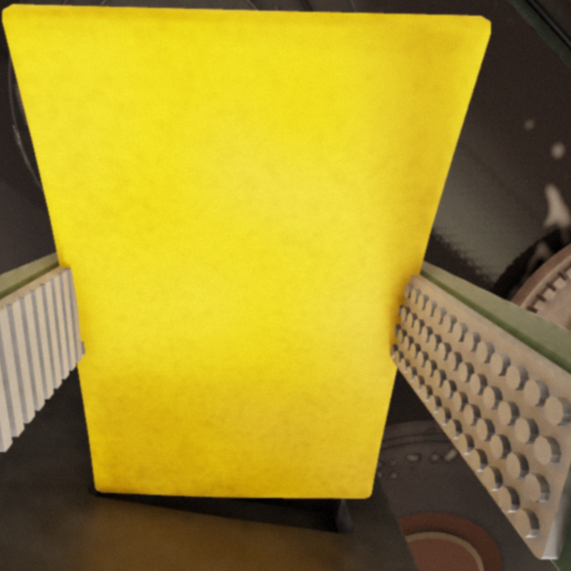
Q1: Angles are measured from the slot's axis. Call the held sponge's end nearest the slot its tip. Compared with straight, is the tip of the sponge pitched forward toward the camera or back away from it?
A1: The tip is pitched back away from the camera.
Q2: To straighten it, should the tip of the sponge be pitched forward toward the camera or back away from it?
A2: The tip should be pitched forward toward the camera.
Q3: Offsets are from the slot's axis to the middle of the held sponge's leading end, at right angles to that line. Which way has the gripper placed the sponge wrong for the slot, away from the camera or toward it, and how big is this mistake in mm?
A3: Toward the camera, 3 mm.
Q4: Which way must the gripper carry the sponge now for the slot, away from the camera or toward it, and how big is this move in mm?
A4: Away from the camera, 3 mm.
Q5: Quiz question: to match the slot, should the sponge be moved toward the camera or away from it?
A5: Away from it
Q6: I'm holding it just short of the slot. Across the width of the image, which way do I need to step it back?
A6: To the left.
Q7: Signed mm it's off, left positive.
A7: -2 mm
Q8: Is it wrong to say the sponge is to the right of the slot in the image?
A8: No
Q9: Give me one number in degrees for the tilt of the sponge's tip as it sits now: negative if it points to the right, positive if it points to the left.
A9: -7°
